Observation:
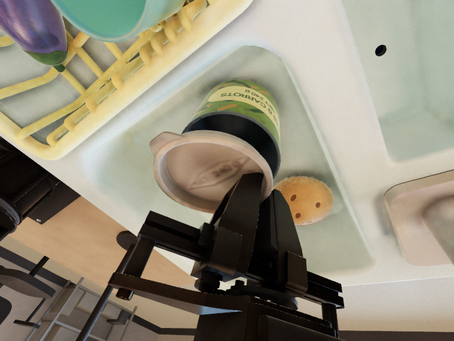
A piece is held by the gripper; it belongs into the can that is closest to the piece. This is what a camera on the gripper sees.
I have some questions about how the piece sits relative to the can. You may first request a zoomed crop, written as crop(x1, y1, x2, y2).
crop(120, 50, 330, 260)
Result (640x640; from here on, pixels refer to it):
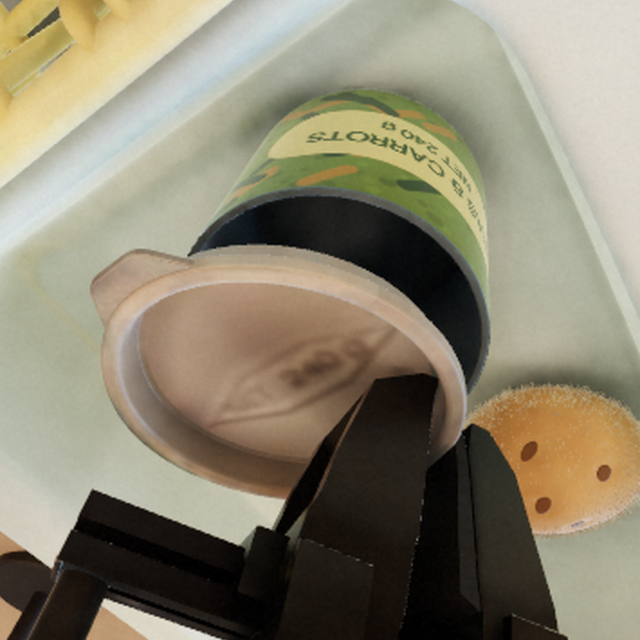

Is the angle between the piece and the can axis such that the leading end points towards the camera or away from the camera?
Towards

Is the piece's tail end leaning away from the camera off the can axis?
Yes

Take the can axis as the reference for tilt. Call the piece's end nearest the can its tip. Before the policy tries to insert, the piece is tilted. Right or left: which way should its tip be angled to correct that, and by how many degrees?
Right, 6 degrees

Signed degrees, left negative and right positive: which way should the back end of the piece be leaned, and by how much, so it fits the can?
-6°

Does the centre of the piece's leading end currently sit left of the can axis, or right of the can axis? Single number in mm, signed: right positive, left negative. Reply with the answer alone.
-5.4
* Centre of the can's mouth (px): (328, 336)
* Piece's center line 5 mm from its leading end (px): (284, 389)
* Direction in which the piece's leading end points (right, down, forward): [0.10, -0.75, 0.66]
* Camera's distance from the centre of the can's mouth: 12.9 cm
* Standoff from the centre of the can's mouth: 12.4 mm
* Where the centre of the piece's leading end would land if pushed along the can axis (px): (301, 329)
